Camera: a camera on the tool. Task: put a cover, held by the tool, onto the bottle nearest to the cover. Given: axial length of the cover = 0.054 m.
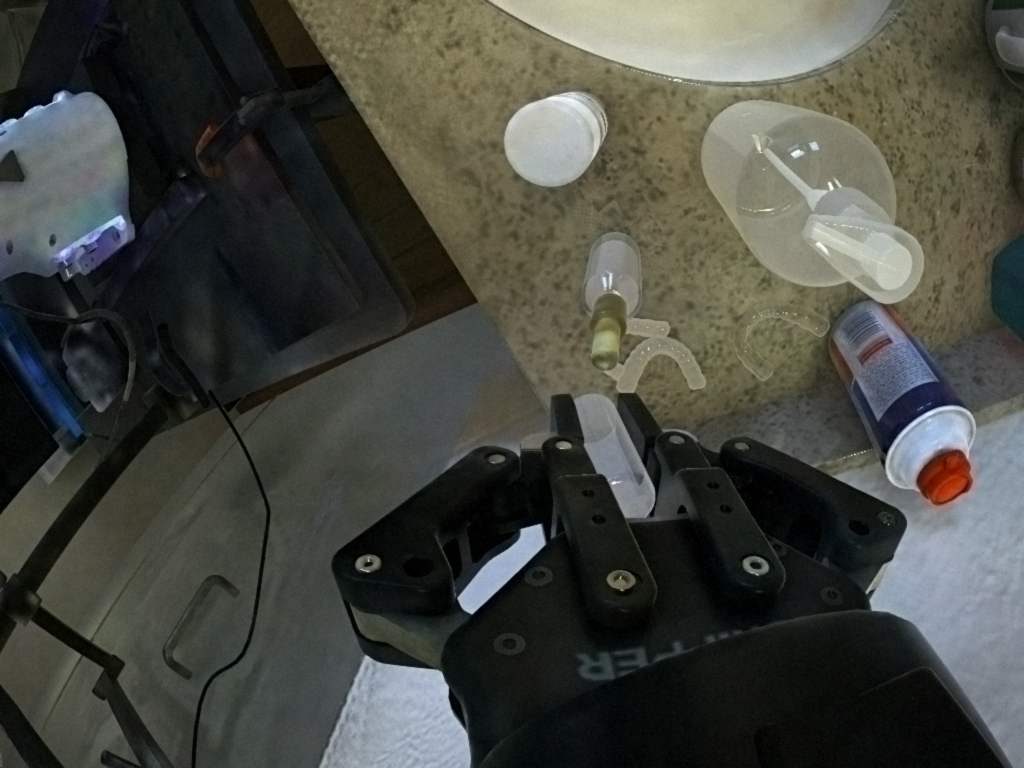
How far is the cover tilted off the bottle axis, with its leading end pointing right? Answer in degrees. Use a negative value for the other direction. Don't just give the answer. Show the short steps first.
Leading end at (590, 419)
50 mm back along its center line: (619, 494)
If it were straight, that would be at (571, 525)
The difference has a component of 40.8 px right
At about 3.35 px/mm, that's 40.8 / 3.35 = 12.2 mm
Its tail end leans asin(12.2 / 50) = 14° that way, so its leading end points left
Final answer: -14
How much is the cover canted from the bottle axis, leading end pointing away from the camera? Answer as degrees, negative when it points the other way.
17
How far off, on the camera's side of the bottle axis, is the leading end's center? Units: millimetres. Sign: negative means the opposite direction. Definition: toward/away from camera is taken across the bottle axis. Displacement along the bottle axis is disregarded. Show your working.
Leading end at (590, 419), bottle at (604, 360)
Gap along the axis ≈ 34.4 mm
Pushed straight on, it lands at (598, 367)
Its miss has a component of 7.7 px away from the camera
Scale that way ≈ 1.88 px/mm
Offset = 7.7 / 1.88 = 4.1 mm
Final answer: -4.1
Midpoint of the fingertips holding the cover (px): (592, 418)
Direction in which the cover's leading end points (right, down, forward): [-0.02, -0.37, 0.93]
